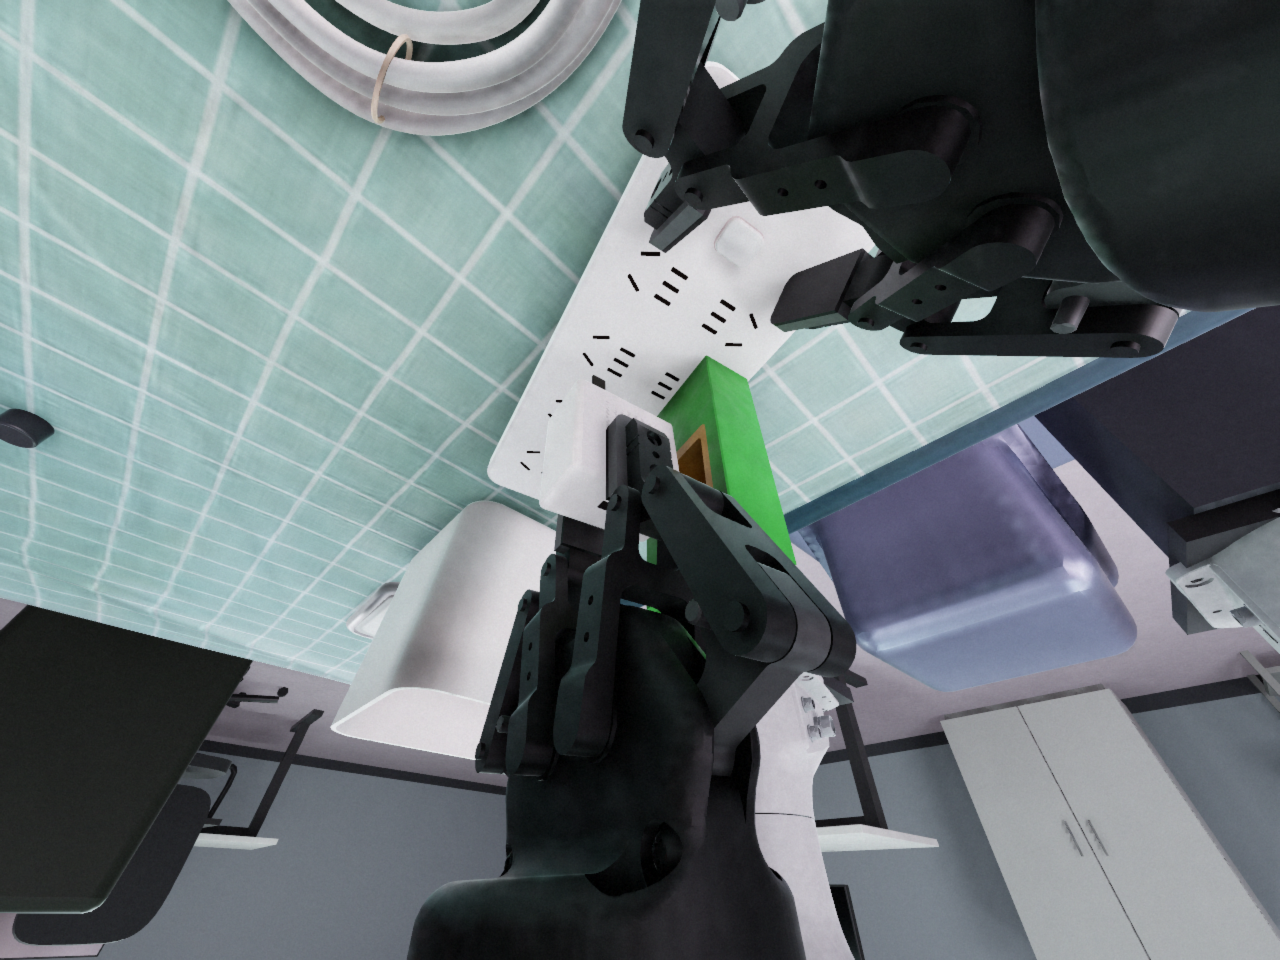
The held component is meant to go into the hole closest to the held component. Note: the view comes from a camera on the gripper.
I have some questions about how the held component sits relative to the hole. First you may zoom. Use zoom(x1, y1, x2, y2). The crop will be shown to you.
zoom(540, 350, 810, 620)
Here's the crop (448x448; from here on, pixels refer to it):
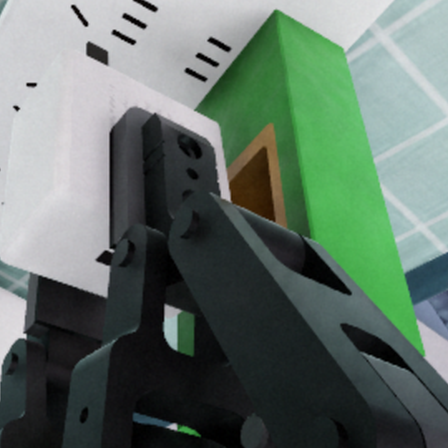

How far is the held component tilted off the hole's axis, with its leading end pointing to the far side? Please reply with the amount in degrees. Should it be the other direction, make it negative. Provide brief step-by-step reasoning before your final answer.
If it were straight, the held component would be seen about 66° from end-on
It's seen about 59° from end-on
Its tail end leans 66 - 59 = 7° to the near side, so its leading end points to the far side
=> 7

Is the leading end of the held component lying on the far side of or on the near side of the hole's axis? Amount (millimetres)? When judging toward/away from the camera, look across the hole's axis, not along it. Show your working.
Leading end at (198, 219), hole at (236, 250)
Gap along the axis ≈ 4.4 mm
Pushed straight in, it lands at (212, 225)
Its miss has a component of 32.0 px to the far side
Scale that way ≈ 1.8 px/mm
Offset = 32.0 / 1.8 = 17.8 mm
=> 17.8 mm to the far side

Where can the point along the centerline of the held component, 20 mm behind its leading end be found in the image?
(133, 191)

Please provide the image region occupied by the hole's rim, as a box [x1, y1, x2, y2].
[201, 142, 285, 367]

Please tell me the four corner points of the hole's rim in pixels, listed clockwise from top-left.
(266, 142), (285, 301), (204, 367), (201, 212)

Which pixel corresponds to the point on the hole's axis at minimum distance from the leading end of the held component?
(221, 243)
